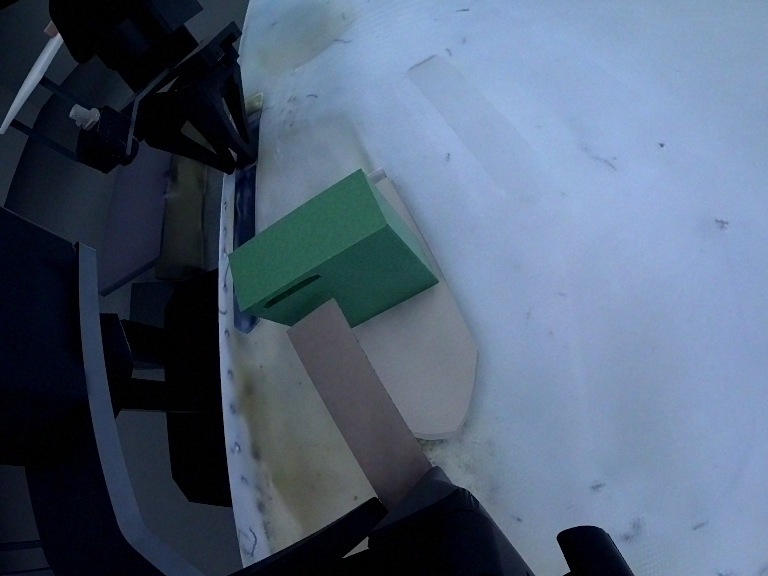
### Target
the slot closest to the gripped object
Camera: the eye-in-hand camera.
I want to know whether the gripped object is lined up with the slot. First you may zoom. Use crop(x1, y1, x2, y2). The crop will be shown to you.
crop(90, 240, 420, 570)
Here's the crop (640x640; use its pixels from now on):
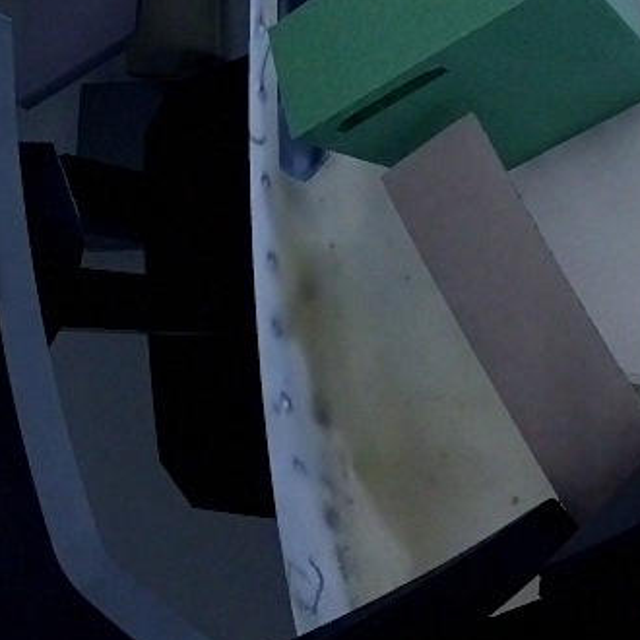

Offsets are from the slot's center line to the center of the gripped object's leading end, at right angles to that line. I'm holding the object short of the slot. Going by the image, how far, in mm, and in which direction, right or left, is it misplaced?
4 mm, right

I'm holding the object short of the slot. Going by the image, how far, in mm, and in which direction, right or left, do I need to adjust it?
4 mm, left
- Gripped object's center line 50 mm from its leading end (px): [543, 360]
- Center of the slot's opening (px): [388, 100]
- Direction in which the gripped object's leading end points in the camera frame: [-0.50, -0.81, 0.30]
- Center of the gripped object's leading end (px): [425, 145]
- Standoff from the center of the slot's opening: 10 mm
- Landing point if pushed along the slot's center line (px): [411, 104]
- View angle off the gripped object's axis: 70°

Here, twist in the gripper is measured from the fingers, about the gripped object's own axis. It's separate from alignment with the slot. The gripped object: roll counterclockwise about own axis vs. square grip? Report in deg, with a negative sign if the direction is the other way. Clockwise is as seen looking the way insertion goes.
3
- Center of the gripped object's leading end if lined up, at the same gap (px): [401, 142]

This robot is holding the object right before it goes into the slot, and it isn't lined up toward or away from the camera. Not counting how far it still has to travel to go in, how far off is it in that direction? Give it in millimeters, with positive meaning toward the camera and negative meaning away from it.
-6 mm

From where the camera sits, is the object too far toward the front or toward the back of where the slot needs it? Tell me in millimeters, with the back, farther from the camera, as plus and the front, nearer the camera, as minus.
+6 mm

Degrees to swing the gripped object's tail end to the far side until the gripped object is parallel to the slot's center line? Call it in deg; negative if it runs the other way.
-2
